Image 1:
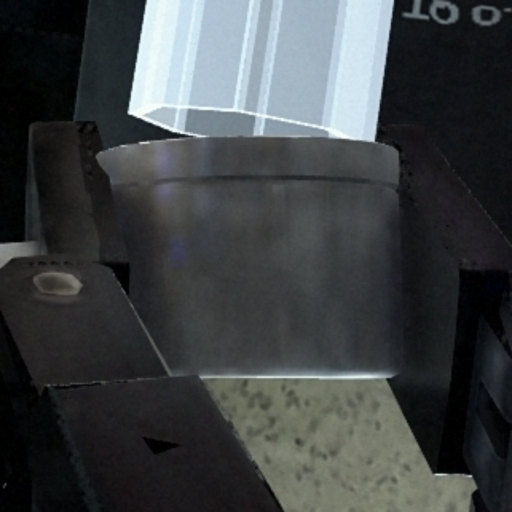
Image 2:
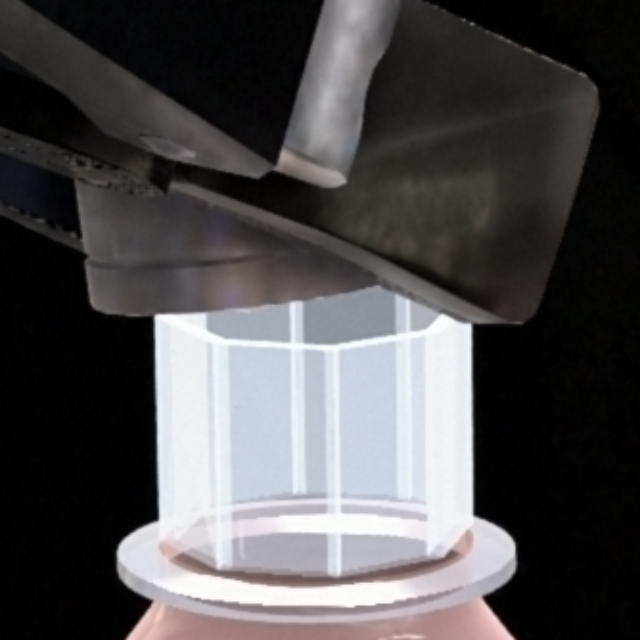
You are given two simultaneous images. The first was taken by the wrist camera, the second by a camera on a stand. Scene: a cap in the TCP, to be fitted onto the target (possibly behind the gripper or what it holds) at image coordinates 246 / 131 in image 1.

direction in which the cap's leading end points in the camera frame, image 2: [0.17, 0.97, 0.16]
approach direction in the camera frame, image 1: [0.17, -0.97, 0.18]
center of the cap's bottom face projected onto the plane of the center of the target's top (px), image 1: [246, 125]
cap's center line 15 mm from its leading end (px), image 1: [248, 295]

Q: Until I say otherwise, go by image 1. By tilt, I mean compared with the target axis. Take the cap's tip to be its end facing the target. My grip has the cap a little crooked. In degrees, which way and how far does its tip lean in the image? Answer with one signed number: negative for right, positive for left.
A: 10°

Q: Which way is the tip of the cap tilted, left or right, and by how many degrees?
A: Left, 10 degrees
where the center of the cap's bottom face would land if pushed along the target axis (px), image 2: [282, 317]
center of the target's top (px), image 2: [315, 307]
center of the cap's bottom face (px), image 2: [281, 283]
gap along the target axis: 3.0 mm

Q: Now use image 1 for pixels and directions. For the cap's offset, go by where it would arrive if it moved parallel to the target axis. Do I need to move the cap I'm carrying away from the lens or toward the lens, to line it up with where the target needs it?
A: I need to move it away from the lens.

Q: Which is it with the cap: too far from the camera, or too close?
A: Too close to the camera, 4.1 mm.
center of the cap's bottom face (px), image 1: [242, 153]
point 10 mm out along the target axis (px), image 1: [233, 222]

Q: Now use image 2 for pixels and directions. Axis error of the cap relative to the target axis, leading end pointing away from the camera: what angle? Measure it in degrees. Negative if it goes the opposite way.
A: -7

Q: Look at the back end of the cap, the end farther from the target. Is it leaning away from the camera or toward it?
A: Away
